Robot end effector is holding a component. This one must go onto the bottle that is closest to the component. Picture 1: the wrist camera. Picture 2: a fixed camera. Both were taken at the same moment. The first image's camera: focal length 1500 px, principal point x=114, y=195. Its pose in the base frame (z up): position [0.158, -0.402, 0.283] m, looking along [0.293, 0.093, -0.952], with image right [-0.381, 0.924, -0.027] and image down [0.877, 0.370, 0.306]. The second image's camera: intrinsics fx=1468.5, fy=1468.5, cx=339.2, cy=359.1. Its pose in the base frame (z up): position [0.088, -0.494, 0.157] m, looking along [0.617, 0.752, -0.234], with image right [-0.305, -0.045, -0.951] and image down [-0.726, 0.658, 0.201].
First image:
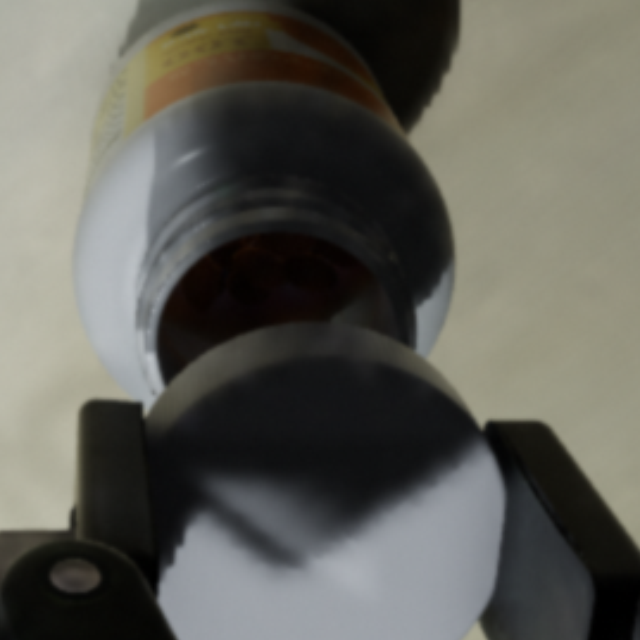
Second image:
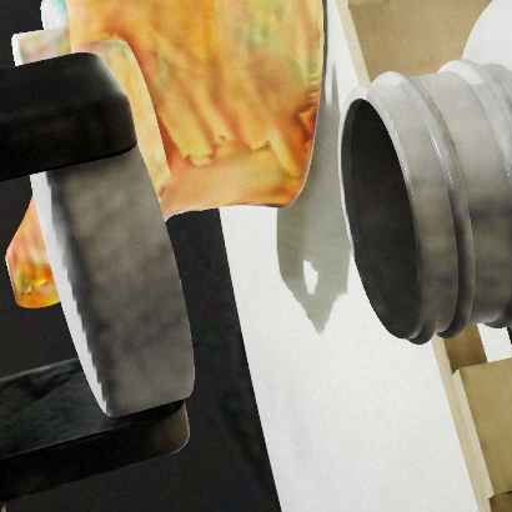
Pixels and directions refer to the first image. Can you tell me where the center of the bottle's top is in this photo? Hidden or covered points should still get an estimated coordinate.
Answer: x=277, y=345
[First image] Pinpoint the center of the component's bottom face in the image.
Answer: x=305, y=491
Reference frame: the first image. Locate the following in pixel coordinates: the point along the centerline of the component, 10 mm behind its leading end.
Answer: x=319, y=533
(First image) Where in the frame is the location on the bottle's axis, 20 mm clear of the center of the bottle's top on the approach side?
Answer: x=290, y=413
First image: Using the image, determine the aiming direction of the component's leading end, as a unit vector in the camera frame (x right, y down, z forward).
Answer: [-0.02, -0.25, 0.97]
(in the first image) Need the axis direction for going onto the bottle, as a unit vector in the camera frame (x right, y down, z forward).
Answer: [0.03, -0.31, 0.95]
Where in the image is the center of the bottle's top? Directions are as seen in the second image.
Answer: x=376, y=214
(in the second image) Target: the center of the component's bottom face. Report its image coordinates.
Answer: x=146, y=252
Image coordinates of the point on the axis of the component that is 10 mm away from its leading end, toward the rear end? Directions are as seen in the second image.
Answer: x=74, y=271
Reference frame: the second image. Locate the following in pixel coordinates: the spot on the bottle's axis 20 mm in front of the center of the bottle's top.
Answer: x=234, y=241
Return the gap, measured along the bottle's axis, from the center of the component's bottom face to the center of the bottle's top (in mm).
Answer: 31
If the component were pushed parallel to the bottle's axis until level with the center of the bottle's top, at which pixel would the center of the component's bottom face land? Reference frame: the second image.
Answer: x=367, y=210
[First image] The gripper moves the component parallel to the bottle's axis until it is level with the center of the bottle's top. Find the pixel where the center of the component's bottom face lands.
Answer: x=283, y=374
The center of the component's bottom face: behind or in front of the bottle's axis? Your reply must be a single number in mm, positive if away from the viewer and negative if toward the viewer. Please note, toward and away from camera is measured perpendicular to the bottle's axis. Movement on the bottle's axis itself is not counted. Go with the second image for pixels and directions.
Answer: 4
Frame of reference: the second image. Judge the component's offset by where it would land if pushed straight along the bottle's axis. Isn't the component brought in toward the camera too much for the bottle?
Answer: No
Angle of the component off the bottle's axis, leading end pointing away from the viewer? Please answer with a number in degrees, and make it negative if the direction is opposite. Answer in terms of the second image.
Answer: 2
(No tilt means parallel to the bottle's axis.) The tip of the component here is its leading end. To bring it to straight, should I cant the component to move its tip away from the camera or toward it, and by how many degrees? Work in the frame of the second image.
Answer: Tip toward the camera, 2°
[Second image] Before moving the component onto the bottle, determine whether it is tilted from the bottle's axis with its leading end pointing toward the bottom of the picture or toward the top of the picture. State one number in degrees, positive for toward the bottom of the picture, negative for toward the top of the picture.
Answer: -4
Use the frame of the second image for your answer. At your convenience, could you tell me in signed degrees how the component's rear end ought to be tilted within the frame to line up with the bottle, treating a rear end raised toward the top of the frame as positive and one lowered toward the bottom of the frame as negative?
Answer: +4°
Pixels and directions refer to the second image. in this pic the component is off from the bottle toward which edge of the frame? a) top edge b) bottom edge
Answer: a
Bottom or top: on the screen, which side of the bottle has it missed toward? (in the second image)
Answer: top
